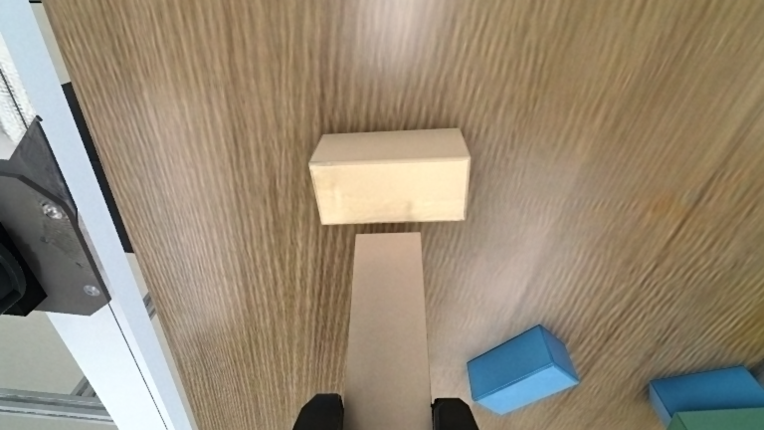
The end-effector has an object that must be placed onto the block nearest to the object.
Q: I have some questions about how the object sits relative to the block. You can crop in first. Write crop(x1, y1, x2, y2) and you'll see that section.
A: crop(170, 10, 590, 430)
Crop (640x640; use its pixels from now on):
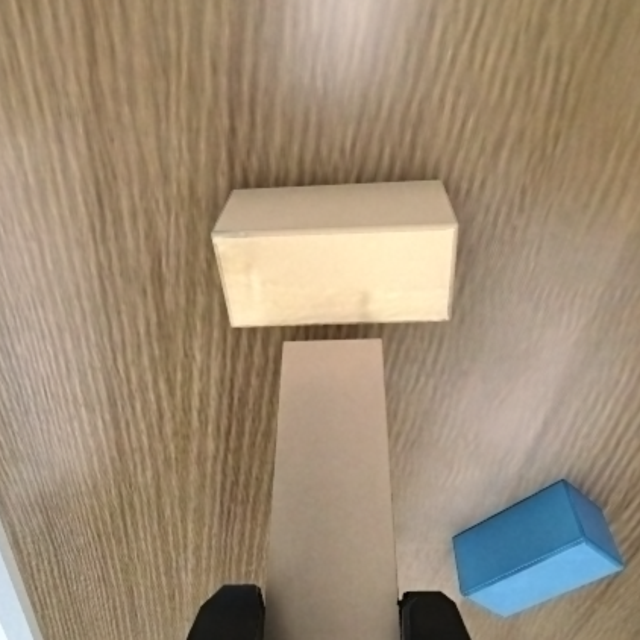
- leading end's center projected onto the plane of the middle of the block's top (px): (334, 354)
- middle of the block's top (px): (335, 280)
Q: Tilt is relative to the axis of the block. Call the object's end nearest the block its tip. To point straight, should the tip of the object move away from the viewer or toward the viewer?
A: away
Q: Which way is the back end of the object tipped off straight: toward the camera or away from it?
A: The back end is tipped away from the camera.
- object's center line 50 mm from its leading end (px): (332, 533)
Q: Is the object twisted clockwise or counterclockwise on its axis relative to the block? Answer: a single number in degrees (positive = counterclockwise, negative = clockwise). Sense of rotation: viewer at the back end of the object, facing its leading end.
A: +1
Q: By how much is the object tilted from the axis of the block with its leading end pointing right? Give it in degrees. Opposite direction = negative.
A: -1
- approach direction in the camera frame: [0.04, -0.57, 0.82]
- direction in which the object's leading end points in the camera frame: [0.02, -0.73, 0.68]
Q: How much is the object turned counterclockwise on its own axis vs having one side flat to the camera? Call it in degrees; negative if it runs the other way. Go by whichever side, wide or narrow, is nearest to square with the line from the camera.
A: +4
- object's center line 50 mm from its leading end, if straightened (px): (329, 509)
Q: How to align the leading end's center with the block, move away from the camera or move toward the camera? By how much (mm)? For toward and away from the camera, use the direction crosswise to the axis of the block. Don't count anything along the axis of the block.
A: toward, 25.4 mm
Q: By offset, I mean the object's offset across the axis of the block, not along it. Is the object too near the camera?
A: No
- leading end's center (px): (334, 359)
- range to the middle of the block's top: 14.6 cm
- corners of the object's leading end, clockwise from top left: (282, 340), (382, 337), (381, 377), (291, 380)
